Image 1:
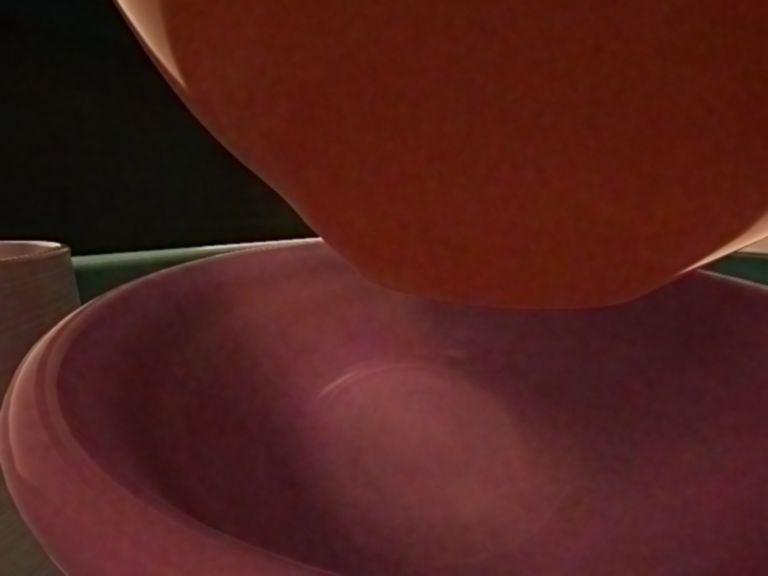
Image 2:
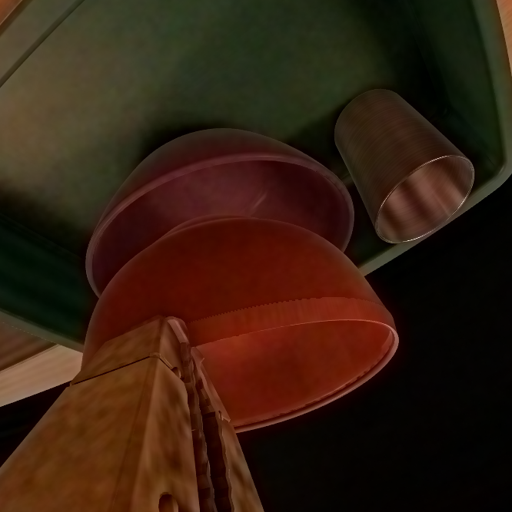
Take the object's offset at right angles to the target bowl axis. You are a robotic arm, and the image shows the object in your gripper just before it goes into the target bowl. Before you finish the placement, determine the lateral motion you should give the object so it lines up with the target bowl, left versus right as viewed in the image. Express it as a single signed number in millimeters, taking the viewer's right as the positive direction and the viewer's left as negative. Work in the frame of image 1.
-14 mm

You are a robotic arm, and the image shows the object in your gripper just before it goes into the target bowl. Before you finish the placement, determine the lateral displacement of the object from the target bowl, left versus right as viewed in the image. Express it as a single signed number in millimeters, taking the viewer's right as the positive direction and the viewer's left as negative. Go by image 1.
+14 mm

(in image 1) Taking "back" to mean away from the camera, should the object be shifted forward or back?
back

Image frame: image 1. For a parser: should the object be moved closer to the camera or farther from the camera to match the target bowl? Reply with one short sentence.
It should be moved farther from the camera.
